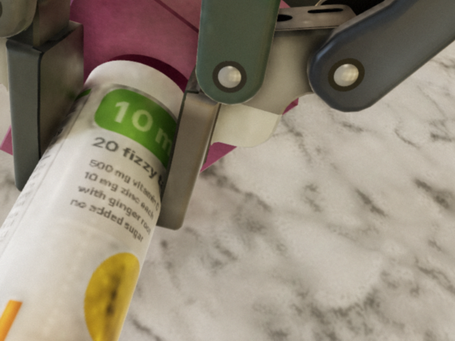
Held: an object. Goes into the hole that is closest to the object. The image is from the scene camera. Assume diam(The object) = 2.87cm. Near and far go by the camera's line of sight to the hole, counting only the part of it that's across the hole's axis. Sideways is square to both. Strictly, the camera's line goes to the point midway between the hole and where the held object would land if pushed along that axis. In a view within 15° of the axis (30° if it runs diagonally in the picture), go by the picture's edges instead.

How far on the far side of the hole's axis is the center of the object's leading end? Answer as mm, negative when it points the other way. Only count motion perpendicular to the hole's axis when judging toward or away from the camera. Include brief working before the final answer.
Leading end at (138, 103), hole at (148, 98)
Gap along the axis ≈ 7.6 mm
Pushed straight in, it lands at (146, 84)
Its miss has a component of 11.6 px to the near side
Scale that way ≈ 2.39 px/mm
Offset = 11.6 / 2.39 = 4.9 mm
So: -4.9
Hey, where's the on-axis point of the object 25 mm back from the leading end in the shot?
(106, 177)
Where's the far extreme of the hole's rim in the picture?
(135, 127)
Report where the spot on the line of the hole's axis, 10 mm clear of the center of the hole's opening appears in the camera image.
(137, 123)
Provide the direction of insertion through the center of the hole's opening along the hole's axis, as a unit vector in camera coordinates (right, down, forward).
[0.17, -0.79, 0.59]
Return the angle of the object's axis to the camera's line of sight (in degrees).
49
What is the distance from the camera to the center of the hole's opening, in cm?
12.2 cm
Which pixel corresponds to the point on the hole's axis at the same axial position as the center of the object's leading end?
(140, 116)
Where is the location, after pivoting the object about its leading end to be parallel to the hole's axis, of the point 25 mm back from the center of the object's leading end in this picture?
(106, 177)
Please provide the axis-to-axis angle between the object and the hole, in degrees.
0
